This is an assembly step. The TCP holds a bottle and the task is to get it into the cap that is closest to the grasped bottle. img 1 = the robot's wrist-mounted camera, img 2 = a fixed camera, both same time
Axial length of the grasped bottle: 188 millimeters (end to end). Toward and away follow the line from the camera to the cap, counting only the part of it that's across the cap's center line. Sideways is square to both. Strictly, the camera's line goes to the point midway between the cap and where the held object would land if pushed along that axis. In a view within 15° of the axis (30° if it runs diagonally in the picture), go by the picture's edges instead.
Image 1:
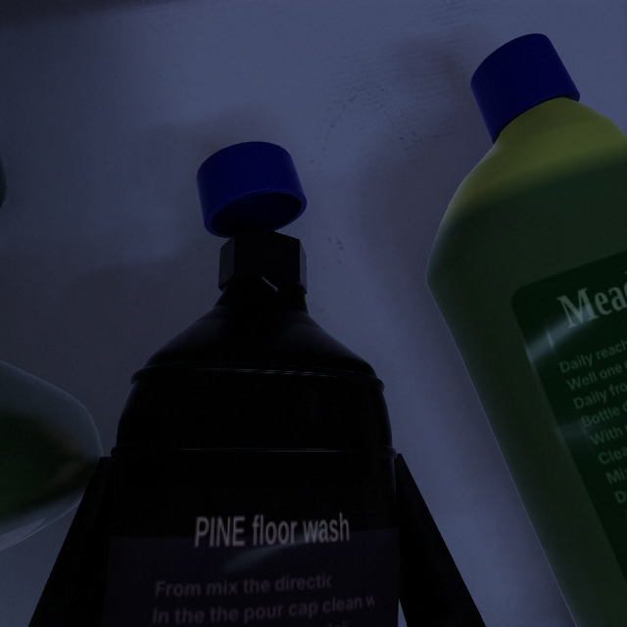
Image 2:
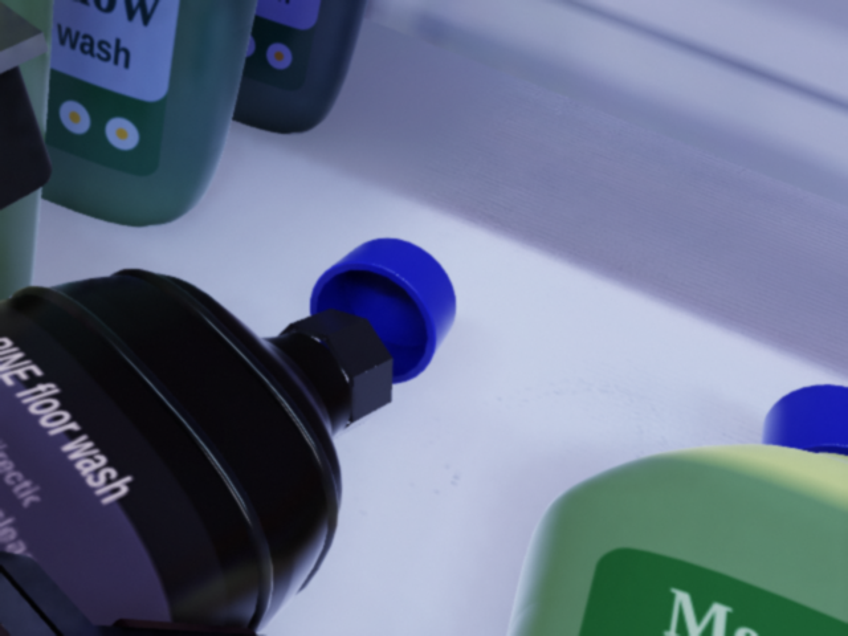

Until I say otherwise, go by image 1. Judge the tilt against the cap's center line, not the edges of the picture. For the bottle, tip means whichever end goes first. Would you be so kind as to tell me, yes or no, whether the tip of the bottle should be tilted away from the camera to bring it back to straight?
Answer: No
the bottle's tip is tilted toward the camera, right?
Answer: no
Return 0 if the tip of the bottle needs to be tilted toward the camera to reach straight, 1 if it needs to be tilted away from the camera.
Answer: 0
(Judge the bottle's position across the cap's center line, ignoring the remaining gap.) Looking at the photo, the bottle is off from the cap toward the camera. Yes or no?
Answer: No
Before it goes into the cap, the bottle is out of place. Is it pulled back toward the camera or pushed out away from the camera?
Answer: Pushed out
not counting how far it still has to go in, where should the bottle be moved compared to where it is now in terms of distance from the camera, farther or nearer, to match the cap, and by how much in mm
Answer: nearer, 5.8 mm
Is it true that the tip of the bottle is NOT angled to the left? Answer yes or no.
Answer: yes
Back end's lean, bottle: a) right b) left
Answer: b
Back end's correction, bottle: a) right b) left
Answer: a
